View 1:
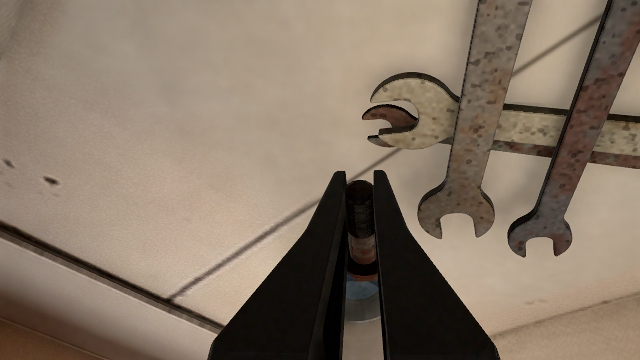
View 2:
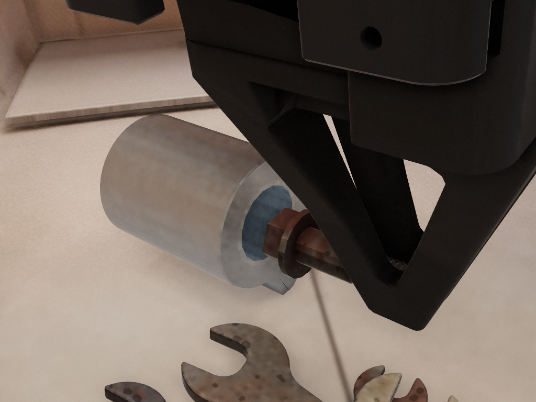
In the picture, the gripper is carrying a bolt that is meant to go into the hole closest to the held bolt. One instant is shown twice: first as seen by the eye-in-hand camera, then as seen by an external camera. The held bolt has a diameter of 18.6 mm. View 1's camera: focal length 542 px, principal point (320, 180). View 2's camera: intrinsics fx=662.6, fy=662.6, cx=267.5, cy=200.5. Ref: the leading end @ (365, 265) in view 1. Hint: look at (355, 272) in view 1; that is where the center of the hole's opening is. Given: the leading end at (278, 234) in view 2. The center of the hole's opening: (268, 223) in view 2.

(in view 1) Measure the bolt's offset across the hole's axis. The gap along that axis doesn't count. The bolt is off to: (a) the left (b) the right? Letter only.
b
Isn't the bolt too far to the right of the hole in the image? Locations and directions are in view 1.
Yes
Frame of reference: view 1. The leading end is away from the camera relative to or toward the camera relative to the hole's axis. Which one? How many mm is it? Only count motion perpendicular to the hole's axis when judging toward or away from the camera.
1.7 mm toward
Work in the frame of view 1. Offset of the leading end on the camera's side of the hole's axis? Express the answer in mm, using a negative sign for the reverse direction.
1.7
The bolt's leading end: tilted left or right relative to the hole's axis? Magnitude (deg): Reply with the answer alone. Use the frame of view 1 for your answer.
1.0 degrees right
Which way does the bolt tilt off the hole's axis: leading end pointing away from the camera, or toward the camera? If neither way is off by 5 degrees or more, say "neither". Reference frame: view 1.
neither
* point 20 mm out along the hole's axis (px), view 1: (353, 241)
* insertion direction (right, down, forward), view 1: [0.09, 0.65, 0.75]
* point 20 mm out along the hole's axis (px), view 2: (325, 247)
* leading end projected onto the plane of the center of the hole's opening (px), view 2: (259, 226)
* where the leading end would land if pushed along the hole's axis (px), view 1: (365, 275)
